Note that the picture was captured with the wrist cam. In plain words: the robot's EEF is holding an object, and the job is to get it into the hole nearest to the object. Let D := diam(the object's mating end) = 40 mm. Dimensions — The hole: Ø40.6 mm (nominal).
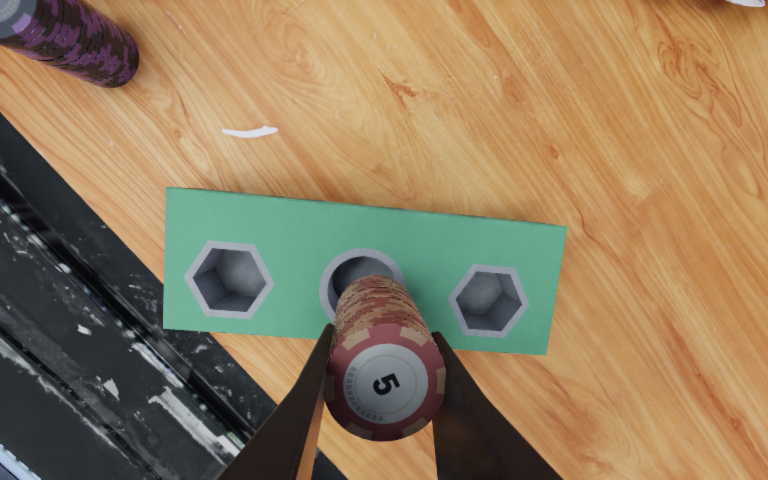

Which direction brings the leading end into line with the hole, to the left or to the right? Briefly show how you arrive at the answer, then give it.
Leading end at (375, 312), hole at (362, 291)
Gap along the axis ≈ 22.2 mm
Pushed straight in, it lands at (374, 299)
Its miss has a component of 11.0 px to the right
Scale that way ≈ 1.76 px/mm
Offset = 11.0 / 1.76 = 6.2 mm
Final answer: left

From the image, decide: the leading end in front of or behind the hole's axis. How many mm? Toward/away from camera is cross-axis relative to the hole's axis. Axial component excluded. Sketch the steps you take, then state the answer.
Leading end at (375, 312), hole at (362, 291)
Gap along the axis ≈ 22.2 mm
Pushed straight in, it lands at (374, 299)
Its miss has a component of 8.8 px away from the viewer
Scale that way ≈ 1.7 px/mm
Offset = 8.8 / 1.7 = 5.2 mm
Final answer: behind, 5.2 mm

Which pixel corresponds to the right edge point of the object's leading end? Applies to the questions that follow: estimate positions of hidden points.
(414, 310)

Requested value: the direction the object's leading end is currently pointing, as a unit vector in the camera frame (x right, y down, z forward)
[-0.07, -0.12, 0.99]

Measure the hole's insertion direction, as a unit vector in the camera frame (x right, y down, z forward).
[-0.06, -0.13, 0.99]
